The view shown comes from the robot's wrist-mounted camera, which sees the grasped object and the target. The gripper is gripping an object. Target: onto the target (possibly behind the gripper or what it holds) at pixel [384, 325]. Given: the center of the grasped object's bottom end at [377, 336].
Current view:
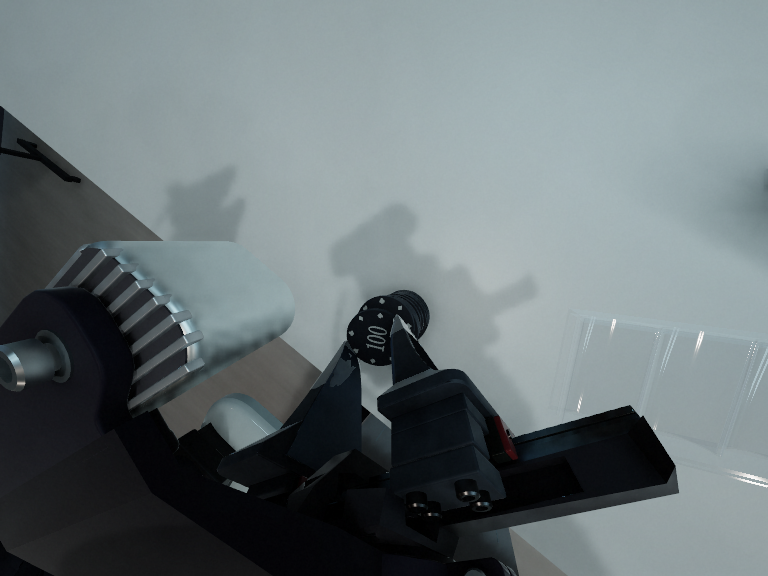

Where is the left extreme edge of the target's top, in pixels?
[356, 323]
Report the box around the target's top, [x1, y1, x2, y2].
[356, 296, 413, 354]
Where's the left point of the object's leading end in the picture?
[348, 335]
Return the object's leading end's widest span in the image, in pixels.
62 px
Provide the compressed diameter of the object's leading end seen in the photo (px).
53 px
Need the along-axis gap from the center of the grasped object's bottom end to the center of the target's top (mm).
4.9 mm
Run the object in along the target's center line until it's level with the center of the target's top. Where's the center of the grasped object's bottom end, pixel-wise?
[380, 334]
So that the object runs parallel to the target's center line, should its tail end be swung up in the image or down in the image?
Up
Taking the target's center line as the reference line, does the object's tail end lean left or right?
Right
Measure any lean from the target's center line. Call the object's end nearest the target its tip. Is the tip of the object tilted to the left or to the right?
The tip is tilted to the left.
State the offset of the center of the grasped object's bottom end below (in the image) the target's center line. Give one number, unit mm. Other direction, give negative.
5.9
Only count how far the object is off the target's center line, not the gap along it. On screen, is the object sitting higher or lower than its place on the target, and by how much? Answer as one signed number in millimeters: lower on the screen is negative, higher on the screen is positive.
-5.9 mm
